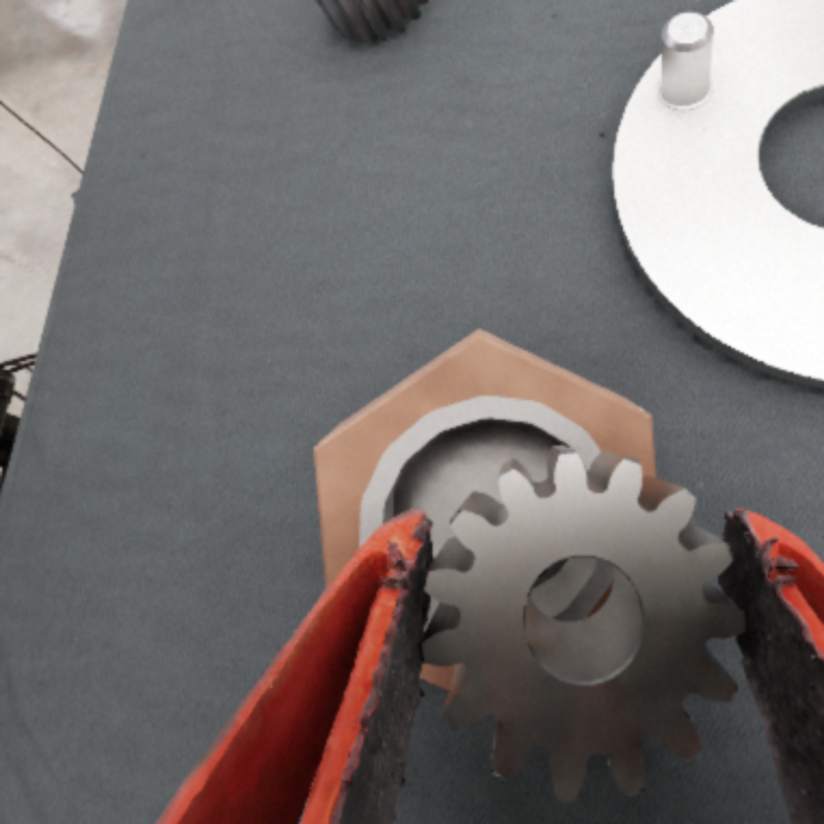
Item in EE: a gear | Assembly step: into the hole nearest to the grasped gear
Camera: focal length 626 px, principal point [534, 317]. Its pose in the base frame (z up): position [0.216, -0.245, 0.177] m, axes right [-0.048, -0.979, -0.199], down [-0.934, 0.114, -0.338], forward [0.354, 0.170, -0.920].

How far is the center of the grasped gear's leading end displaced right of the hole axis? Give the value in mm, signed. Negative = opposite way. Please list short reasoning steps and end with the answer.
Leading end at [569, 573], hole at [494, 528]
Gap along the axis ≈ 17.4 mm
Pushed straight in, it lands at [556, 535]
Its miss has a component of 59.3 px right
Scale that way ≈ 5.15 px/mm
Offset = 59.3 / 5.15 = 11.5 mm
Answer: 11.5

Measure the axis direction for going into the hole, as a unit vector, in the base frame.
[0.38, 0.25, -0.89]

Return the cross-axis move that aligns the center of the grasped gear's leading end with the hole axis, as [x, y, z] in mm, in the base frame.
[1.7, 11.4, 4.0]

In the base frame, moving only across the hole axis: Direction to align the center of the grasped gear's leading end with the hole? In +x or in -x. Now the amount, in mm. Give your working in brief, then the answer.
Move right ≈ -11.5 mm, along [0.17, -0.96, -0.20]
Move away from the camera ≈ -4.1 mm, along [-0.91, -0.07, -0.41]
x: -11.5 × 0.17 + -4.1 × -0.91 = 1.8 mm
Answer: 1.8 mm +x

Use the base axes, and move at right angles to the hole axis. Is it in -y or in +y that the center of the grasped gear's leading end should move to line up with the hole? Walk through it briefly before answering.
Move right ≈ -11.5 mm, along [0.17, -0.96, -0.20]
Move away from the camera ≈ -4.1 mm, along [-0.91, -0.07, -0.41]
y: -11.5 × -0.96 + -4.1 × -0.07 = 11.3 mm
Answer: +y

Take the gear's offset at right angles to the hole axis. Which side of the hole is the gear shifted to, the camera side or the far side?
The far side, 4.1 mm.

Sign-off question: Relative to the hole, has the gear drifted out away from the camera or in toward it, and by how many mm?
Out away from the camera, 4.1 mm

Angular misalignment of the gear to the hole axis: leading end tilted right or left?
right

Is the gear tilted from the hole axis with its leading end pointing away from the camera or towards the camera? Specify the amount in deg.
12° away

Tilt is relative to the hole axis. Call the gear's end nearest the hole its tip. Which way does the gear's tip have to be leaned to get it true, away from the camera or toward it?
Toward
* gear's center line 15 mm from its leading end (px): [576, 597]
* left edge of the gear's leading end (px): [444, 602]
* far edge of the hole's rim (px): [516, 634]
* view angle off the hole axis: 20°
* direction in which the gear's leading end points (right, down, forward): [-0.02, 0.18, 0.98]
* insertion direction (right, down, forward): [-0.09, -0.03, 1.00]
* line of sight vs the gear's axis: 13°
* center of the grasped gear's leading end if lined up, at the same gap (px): [497, 566]
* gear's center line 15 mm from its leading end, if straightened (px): [584, 619]
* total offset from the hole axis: 12.2 mm
